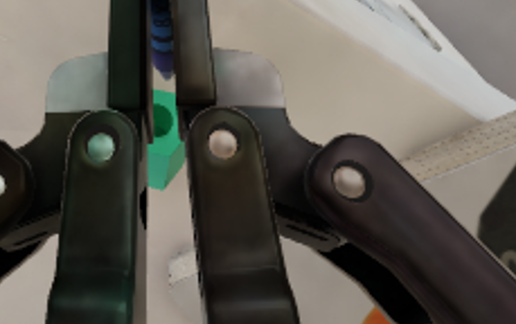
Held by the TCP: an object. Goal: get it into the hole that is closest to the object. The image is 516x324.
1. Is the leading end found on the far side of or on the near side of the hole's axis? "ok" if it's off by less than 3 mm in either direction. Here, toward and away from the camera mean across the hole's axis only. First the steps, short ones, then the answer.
Leading end at (167,76), hole at (156,120)
Gap along the axis ≈ 36.2 mm
Pushed straight in, it lands at (161,120)
Its miss has a component of 1.1 px to the far side
Scale that way ≈ 3.04 px/mm
Offset = 1.1 / 3.04 = 0.4 mm
So: ok
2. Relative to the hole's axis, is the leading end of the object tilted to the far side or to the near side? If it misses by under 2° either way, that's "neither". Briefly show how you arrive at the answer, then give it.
Leading end at (167,76)
30 mm back along its center line: (162,16)
If it were straight, that would be at (173,27)
The difference has a component of 10.2 px to the far side
At about 3.71 px/mm, that's 10.2 / 3.71 = 2.7 mm
Its tail end leans asin(2.7 / 30) = 5° that way, so its leading end points to the near side
So: Near side
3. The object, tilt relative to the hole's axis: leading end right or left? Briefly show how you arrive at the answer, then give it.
Leading end at (167,76)
30 mm back along its center line: (162,16)
If it were straight, that would be at (173,27)
The difference has a component of 12.7 px left
At about 4.15 px/mm, that's 12.7 / 4.15 = 3.1 mm
Its tail end leans asin(3.1 / 30) = 6° that way, so its leading end points right
So: Right
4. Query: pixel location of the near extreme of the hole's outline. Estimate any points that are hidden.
(154,137)
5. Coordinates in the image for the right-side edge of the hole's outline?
(173,123)
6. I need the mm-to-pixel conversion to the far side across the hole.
3.0
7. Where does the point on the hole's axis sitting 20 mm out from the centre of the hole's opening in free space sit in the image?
(159,98)
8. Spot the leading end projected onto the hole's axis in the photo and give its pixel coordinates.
(161,77)
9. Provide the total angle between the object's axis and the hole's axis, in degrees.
8°
